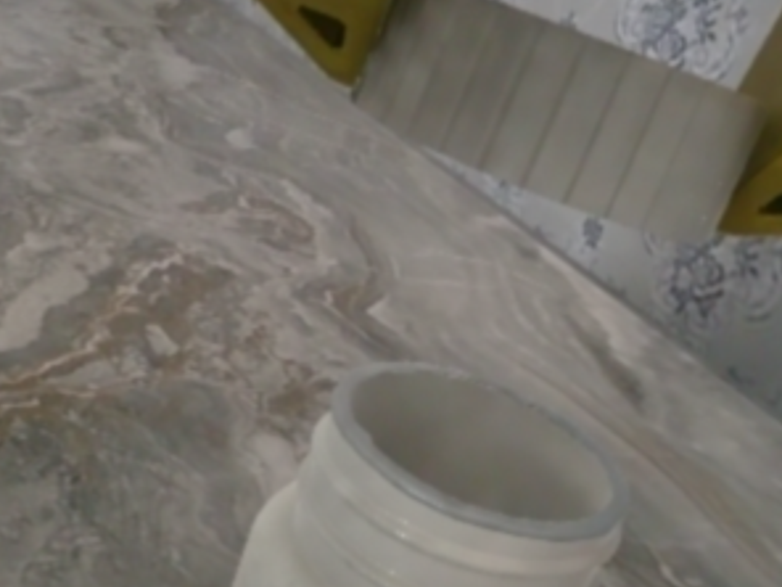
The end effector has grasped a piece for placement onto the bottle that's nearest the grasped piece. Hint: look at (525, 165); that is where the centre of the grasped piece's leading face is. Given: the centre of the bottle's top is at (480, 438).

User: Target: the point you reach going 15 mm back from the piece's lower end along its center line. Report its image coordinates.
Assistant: (581, 35)
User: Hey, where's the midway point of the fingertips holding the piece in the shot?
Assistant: (530, 131)
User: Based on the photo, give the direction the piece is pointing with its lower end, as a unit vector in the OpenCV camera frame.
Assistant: [-0.34, 0.90, 0.26]
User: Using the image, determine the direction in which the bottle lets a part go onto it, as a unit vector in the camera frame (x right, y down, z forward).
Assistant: [-0.26, 0.89, 0.36]
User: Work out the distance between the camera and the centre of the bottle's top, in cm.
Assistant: 14.6 cm
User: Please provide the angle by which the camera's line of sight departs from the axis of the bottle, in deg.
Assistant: 64.7°
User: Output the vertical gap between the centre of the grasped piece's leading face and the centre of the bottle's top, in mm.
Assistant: 31 mm
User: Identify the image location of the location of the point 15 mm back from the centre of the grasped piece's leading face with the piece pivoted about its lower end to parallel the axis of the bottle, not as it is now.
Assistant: (575, 34)
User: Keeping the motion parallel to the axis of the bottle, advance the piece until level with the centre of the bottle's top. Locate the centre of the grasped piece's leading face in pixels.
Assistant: (435, 404)
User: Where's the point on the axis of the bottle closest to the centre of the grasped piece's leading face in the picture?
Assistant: (578, 193)
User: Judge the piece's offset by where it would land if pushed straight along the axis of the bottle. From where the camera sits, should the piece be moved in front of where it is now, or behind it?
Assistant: in front
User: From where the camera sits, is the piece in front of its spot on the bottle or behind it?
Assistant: behind
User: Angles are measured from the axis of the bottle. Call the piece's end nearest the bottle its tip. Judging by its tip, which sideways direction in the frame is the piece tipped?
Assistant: Left
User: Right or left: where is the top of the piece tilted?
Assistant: right
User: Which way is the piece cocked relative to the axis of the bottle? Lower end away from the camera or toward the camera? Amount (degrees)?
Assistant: toward, 7.1°
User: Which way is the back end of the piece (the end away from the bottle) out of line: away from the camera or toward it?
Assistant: Away from the camera
